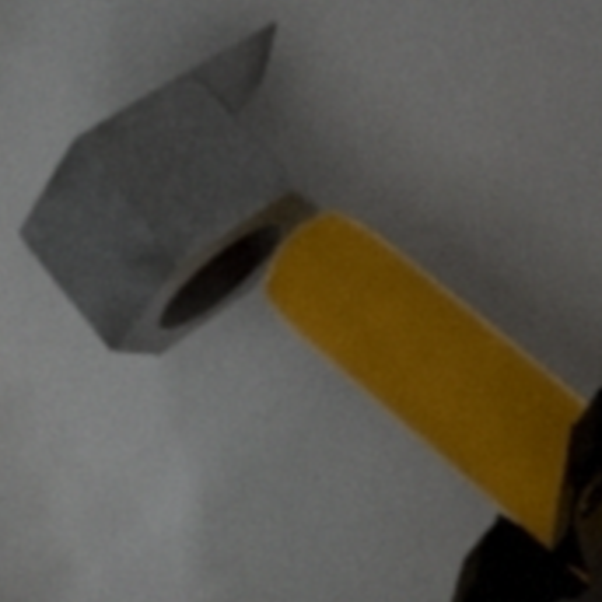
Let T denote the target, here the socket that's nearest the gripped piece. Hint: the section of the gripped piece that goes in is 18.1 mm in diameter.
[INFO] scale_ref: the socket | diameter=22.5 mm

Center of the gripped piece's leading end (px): (292, 247)
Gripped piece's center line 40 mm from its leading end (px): (508, 425)
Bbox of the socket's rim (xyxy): [158, 224, 281, 329]
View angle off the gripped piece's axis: 73.6 deg
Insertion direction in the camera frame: [-0.64, -0.76, 0.05]
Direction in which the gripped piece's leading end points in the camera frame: [-0.76, -0.64, 0.11]
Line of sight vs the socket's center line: 75.4 deg
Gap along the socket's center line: 3.4 mm
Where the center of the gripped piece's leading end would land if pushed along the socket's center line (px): (277, 229)
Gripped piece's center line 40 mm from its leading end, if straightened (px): (474, 460)
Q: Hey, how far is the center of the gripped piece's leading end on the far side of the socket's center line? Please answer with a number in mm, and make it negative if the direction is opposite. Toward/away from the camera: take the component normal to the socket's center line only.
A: 0.0
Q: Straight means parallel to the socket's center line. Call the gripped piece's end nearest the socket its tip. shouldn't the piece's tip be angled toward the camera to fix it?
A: yes
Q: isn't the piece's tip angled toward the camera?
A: no
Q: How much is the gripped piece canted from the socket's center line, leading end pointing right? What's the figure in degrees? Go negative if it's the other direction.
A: -9.5
